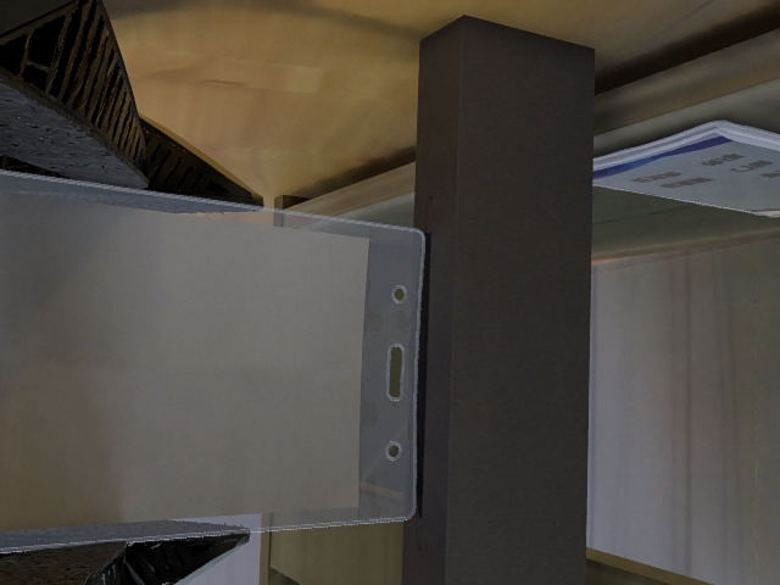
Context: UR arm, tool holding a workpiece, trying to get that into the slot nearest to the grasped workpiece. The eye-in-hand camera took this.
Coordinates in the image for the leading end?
(419, 372)
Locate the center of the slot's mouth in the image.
(421, 370)
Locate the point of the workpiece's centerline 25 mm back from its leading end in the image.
(336, 370)
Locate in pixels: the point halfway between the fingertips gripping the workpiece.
(138, 360)
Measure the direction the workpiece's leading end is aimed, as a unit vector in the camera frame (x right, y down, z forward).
[0.83, 0.08, 0.55]
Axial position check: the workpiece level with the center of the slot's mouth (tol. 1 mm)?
yes
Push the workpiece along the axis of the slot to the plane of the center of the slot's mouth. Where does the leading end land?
(422, 372)
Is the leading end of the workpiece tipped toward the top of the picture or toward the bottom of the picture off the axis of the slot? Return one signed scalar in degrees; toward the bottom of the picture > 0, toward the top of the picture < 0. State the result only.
0
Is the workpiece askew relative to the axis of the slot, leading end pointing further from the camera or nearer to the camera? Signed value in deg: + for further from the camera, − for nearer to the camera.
5
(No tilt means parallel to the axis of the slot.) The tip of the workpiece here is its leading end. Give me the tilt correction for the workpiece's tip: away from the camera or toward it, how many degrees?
Toward the camera, 5°
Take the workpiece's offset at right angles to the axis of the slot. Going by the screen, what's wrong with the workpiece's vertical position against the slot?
It's low
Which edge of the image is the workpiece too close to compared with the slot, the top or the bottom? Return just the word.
bottom
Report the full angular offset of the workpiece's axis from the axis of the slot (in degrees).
5
